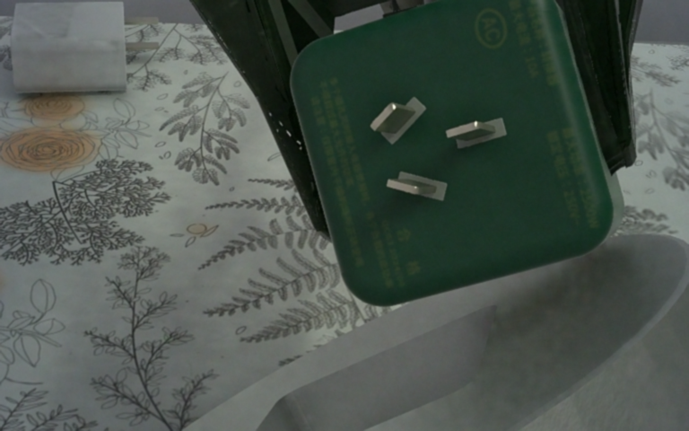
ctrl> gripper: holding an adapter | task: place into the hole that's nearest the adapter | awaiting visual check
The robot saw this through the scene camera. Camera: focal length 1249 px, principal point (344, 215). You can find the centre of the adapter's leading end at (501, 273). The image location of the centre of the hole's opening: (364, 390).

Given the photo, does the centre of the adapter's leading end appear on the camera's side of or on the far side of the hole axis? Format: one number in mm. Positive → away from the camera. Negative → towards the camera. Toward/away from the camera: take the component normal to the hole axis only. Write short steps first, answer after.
Leading end at (501, 273), hole at (364, 390)
Gap along the axis ≈ 8.2 mm
Pushed straight in, it lands at (517, 306)
Its miss has a component of 7.7 px away from the camera
Scale that way ≈ 1.01 px/mm
Offset = 7.7 / 1.01 = 7.6 mm
So: +7.6
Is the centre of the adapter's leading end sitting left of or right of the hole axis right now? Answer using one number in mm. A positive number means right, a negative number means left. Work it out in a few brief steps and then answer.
Leading end at (501, 273), hole at (364, 390)
Gap along the axis ≈ 8.2 mm
Pushed straight in, it lands at (517, 306)
Its miss has a component of 174.6 px right
Scale that way ≈ 4.57 px/mm
Offset = 174.6 / 4.57 = 38.2 mm
So: +38.2
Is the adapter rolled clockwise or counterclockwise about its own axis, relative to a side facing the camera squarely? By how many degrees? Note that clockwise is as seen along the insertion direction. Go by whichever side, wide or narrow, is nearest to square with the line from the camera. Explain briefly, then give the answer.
Across its leading end, its midline runs from (397, 300) to (610, 244)
Square to the camera, that would run from (394, 301) to (609, 244)
So it's rolled about 9° clockwise
So: Clockwise, 9°
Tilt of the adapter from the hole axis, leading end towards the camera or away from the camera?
Towards
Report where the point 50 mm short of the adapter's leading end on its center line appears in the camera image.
(441, 56)
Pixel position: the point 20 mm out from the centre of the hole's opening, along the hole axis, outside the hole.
(323, 309)
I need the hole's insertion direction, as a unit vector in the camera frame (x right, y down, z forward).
[0.45, 0.89, 0.09]
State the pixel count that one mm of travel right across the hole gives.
4.6
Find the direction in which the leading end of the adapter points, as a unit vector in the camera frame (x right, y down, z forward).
[0.26, 0.96, -0.04]
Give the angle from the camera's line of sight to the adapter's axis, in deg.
88°
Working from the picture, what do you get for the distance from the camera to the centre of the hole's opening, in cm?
27.3 cm
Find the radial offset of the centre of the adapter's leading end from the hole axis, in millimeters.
39.0 mm
